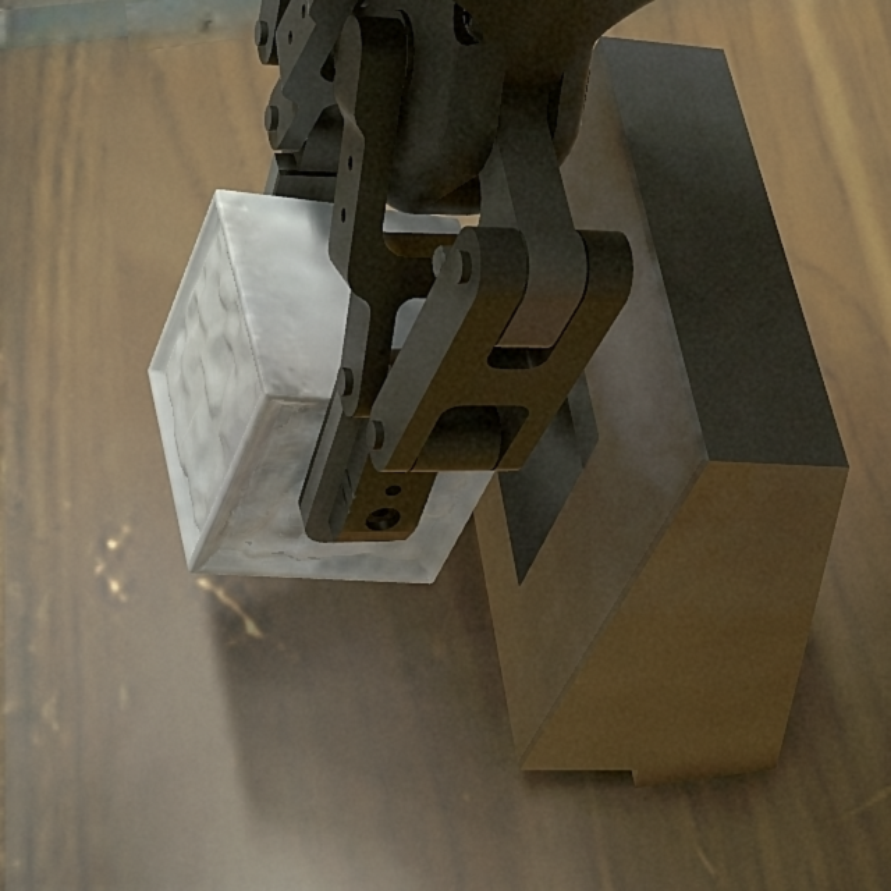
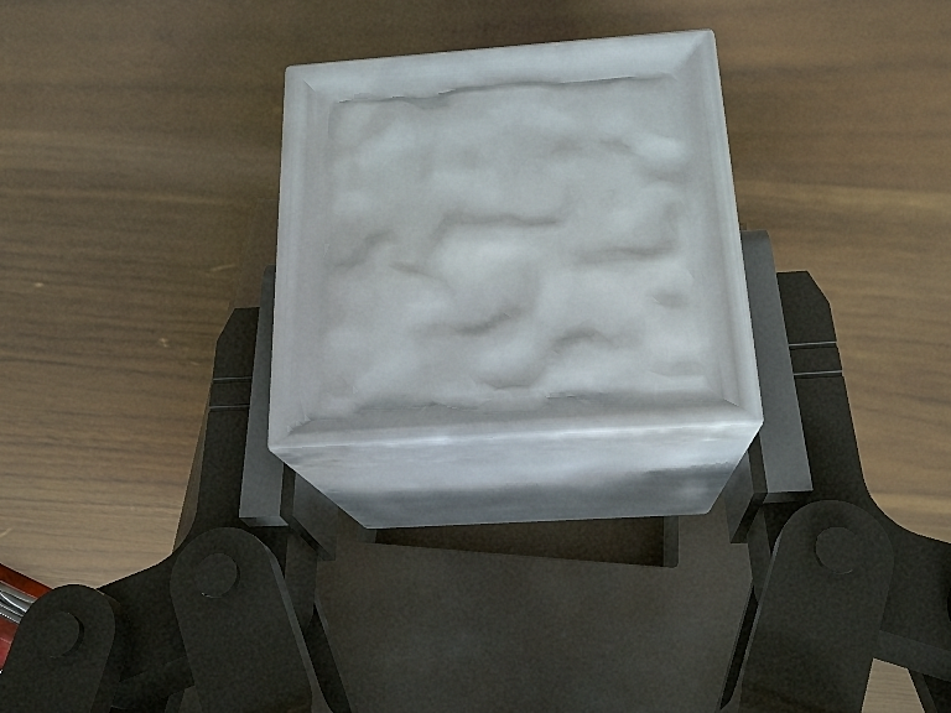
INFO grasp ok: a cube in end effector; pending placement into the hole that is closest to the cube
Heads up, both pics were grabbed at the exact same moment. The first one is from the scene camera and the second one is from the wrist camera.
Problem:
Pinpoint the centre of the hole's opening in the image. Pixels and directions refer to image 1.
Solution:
(534, 404)

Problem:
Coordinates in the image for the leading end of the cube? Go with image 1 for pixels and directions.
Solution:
(447, 401)

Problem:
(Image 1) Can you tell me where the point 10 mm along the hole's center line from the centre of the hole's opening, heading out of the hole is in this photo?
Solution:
(487, 402)

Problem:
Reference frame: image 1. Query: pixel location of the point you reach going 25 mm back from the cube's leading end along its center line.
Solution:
(332, 391)

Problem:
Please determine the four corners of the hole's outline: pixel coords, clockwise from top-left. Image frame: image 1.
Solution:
(550, 217), (599, 438), (519, 588), (479, 375)

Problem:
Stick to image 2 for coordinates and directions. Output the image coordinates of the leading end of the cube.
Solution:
(527, 369)

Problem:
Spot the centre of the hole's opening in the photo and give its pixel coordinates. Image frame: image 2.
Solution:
(525, 414)

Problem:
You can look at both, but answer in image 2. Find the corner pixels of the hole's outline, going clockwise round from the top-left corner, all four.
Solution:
(394, 282), (679, 299), (678, 568), (355, 542)

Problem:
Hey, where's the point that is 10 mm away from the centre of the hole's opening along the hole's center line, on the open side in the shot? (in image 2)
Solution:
(526, 392)

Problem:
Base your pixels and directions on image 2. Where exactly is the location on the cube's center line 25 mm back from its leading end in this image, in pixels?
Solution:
(516, 314)

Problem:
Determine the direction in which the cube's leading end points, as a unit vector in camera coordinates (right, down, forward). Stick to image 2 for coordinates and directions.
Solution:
[0.11, 0.32, 0.94]

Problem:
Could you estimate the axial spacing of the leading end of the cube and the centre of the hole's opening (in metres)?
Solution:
0.0183

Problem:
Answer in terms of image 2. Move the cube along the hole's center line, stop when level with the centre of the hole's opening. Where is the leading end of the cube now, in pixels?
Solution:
(526, 412)

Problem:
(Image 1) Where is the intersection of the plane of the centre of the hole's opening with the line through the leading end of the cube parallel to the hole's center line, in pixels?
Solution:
(533, 405)

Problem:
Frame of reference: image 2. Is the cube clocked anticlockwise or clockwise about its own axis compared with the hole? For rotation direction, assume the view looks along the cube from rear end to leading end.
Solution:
Anticlockwise

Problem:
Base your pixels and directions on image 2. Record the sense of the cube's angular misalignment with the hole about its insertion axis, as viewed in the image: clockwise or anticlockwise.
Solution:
anticlockwise

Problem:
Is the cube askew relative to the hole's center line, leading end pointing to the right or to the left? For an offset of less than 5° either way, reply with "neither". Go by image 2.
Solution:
neither

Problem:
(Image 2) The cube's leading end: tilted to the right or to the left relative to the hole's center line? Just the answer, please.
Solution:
Right

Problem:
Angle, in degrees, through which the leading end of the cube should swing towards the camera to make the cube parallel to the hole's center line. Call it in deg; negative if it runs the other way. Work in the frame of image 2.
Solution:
7

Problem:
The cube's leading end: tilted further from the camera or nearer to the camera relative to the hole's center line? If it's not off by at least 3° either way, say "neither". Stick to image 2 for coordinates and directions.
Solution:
Further

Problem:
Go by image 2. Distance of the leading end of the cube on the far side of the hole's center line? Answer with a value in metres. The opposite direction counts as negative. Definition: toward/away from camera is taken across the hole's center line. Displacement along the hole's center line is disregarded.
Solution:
0.0005

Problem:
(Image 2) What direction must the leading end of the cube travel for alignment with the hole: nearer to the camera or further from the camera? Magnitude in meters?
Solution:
0.0005 m nearer
